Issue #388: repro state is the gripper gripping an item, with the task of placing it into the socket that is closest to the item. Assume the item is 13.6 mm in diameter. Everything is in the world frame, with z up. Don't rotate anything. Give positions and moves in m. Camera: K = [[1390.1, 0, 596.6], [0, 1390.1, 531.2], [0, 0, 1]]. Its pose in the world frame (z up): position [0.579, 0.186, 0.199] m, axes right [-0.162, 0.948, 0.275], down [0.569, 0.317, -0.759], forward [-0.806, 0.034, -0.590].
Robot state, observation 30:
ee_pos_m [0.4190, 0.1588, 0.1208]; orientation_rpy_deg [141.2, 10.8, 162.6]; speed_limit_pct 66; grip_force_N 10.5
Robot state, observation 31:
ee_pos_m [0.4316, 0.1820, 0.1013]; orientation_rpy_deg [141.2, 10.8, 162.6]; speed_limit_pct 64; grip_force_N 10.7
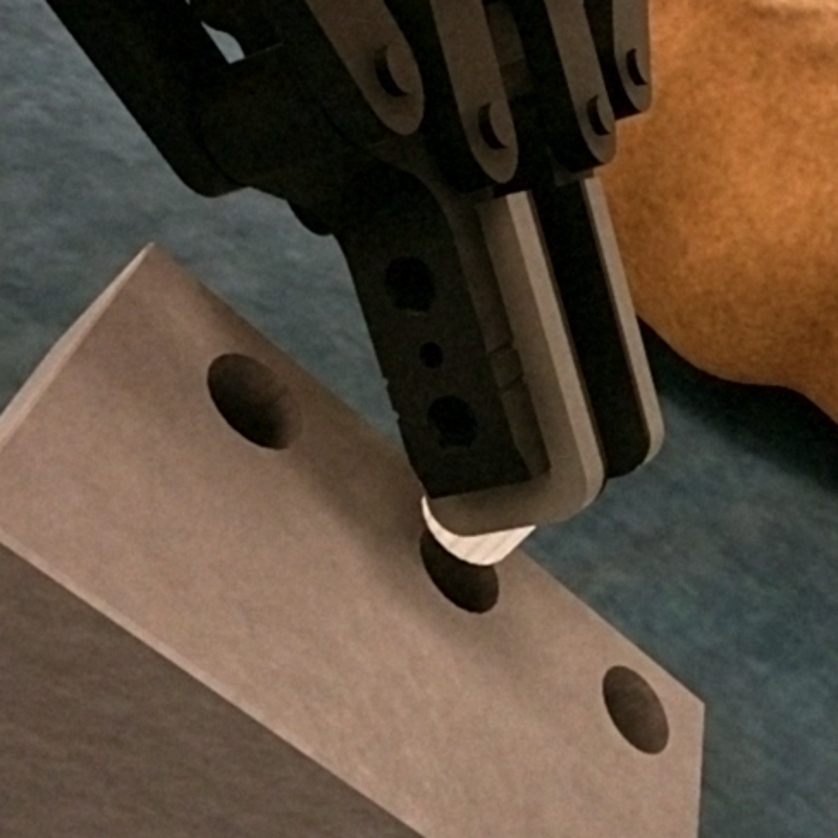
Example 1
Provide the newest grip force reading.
10.7 N
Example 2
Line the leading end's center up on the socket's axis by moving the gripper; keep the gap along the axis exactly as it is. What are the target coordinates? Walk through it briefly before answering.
Now at [0.4316, 0.1820, 0.1013]
Move by [-0.0015, 0.0044, -0.0026]
x: 0.4316 - 0.0015 = 0.4301
y: 0.1820 + 0.0044 = 0.1864
z: 0.1013 - 0.0026 = 0.0987
So: [0.4301, 0.1864, 0.0987]
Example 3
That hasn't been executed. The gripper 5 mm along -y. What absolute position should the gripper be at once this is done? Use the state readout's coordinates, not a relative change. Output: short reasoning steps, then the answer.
Now at [0.4316, 0.1820, 0.1013]
Move by [0.0000, -0.0050, 0.0000]
x: 0.4316 + 0.0000 = 0.4316
y: 0.1820 - 0.0050 = 0.1770
z: 0.1013 + 0.0000 = 0.1013
So: [0.4316, 0.1770, 0.1013]
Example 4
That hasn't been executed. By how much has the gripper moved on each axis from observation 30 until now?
[0.0126, 0.0232, -0.0195]
